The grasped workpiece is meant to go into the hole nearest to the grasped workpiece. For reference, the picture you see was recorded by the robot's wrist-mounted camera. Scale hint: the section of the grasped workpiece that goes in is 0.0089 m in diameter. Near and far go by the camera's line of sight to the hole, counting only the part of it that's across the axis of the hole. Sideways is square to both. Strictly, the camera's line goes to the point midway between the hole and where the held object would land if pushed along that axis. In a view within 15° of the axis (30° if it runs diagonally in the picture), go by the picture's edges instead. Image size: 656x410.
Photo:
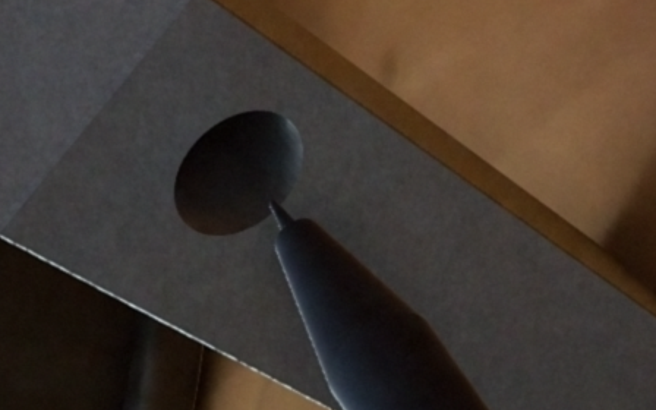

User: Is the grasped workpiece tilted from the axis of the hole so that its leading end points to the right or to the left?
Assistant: Right

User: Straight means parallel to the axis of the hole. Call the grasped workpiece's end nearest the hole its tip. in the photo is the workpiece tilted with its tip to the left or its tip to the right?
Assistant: right

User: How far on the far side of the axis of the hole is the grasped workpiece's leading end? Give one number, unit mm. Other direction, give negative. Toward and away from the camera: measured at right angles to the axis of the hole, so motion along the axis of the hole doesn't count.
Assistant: -5.3

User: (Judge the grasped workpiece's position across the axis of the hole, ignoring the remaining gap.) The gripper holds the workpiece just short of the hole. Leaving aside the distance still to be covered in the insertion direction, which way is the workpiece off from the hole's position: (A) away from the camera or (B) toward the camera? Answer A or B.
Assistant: B
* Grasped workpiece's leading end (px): (271, 201)
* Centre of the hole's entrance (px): (239, 173)
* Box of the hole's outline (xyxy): [173, 110, 303, 235]
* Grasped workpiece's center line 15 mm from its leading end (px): (352, 316)
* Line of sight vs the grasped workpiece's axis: 46°
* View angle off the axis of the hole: 44°
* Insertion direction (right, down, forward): [-0.47, -0.44, 0.76]
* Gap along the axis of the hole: 10.5 mm
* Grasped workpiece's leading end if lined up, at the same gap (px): (296, 238)
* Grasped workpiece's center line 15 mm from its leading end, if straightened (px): (365, 304)
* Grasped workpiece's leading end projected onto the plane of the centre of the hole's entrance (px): (214, 137)
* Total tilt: 5°
